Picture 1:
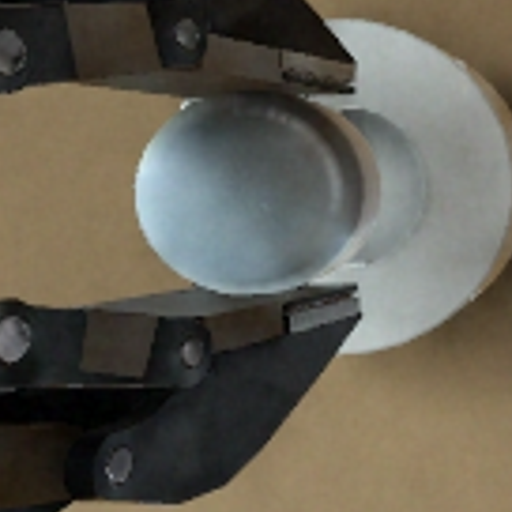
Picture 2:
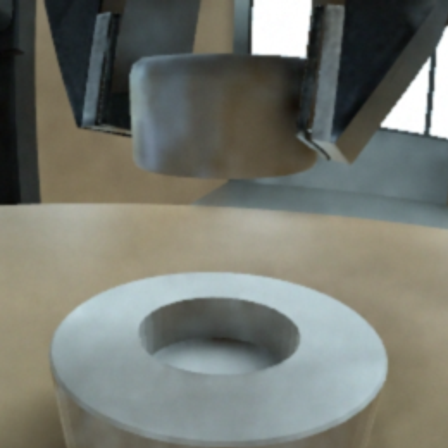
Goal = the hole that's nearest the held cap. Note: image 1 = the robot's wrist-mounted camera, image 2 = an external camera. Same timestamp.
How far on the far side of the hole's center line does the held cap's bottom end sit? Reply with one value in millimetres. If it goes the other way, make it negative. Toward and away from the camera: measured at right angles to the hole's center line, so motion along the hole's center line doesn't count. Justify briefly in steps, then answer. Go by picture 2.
Picture 2: leading end at (225, 157), hole at (219, 329)
Picture 1: leading end at (279, 190), hole at (341, 187)
Let g be the gap along the axis, d the offset away from picture 2's camera, and s the offset to the right in picture 2
s ≈ -0.1 mm
In picture 2 it looks 30.5 mm out along the axis: 0.89 g + 0.46 d = 30.5
In picture 1 it looks 9.5 mm out along the axis: 0.29 g + 0.91 d + 0.3 s = 9.5
Solving: g = 34.5 mm, d = -0.5 mm
=> -0.5

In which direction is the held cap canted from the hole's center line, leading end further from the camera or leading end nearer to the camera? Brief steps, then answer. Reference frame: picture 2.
If it were straight, the held cap would be seen about 85° from end-on
It's seen about 78° from end-on
Its rear end leans 85 - 78 = 7° nearer to the camera, so its leading end points further from the camera
=> Further

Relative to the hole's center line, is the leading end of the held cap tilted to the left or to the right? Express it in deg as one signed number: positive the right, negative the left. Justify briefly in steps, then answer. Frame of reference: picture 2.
Leading end at (225, 157)
10 mm back along its center line: (225, 102)
If it were straight, that would be at (227, 102)
The difference has a component of 1.9 px to the left
At about 5.82 px/mm, that's 1.9 / 5.82 = 0.3 mm
Its rear end leans asin(0.3 / 10) = 2° that way, so its leading end points to the right
=> 2
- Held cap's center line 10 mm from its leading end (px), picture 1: (263, 191)
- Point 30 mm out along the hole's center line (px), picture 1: (285, 191)
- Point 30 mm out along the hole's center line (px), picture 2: (224, 183)
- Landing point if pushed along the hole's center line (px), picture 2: (218, 331)
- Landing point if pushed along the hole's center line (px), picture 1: (345, 185)
